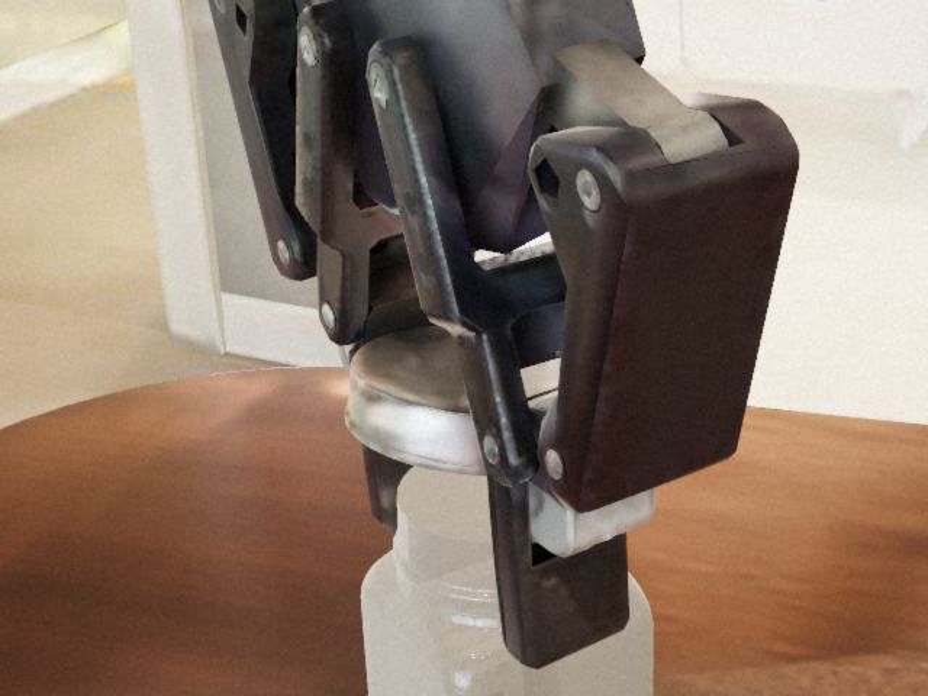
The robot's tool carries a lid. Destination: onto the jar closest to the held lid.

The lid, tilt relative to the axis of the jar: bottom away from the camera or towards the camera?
towards
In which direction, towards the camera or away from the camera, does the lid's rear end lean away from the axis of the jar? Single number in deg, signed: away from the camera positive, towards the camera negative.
+6
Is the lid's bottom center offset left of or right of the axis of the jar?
left
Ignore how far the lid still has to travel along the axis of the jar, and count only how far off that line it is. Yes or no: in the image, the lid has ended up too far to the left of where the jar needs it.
Yes
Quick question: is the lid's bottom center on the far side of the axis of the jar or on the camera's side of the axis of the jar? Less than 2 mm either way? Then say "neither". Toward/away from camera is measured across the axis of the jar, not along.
camera's side
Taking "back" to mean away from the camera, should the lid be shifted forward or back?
back
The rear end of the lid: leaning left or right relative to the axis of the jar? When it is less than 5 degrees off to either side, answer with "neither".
right
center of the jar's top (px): x=498, y=487
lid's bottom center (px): x=476, y=423
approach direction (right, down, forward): [0.05, 0.90, 0.44]
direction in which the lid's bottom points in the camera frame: [-0.06, 0.94, 0.34]
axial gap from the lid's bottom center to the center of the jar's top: 15.0 mm
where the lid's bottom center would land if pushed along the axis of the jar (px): x=480, y=498
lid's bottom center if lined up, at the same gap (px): x=495, y=413
